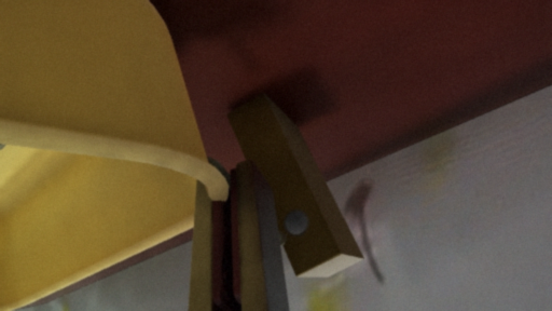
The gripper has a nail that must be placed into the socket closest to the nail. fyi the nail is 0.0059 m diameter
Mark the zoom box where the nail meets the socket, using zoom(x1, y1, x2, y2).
zoom(250, 180, 360, 290)
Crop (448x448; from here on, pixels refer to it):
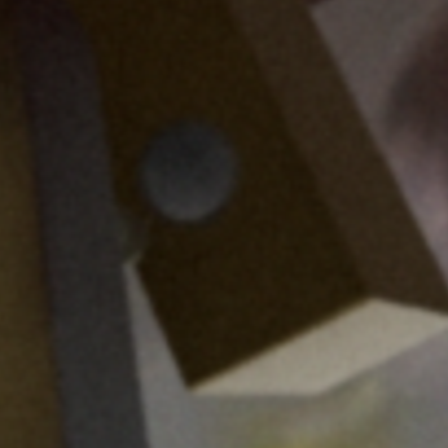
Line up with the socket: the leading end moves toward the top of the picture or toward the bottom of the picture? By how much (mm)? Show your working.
Leading end at [119, 239], socket at [188, 173]
Gap along the axis ≈ 12.6 mm
Pushed straight in, it lands at [163, 249]
Its miss has a component of 80.1 px toward the bottom of the picture
Scale that way ≈ 10.0 px/mm
Offset = 80.1 / 10.0 = 8.0 mm
Answer: up, 8.0 mm
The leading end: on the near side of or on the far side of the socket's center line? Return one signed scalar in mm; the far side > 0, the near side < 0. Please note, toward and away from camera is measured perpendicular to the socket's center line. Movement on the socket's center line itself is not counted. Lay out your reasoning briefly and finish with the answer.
Leading end at [119, 239], socket at [188, 173]
Gap along the axis ≈ 12.6 mm
Pushed straight in, it lands at [163, 249]
Its miss has a component of 3.9 px to the far side
Scale that way ≈ 9.35 px/mm
Offset = 3.9 / 9.35 = 0.4 mm
Answer: 0.4
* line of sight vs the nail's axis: 30°
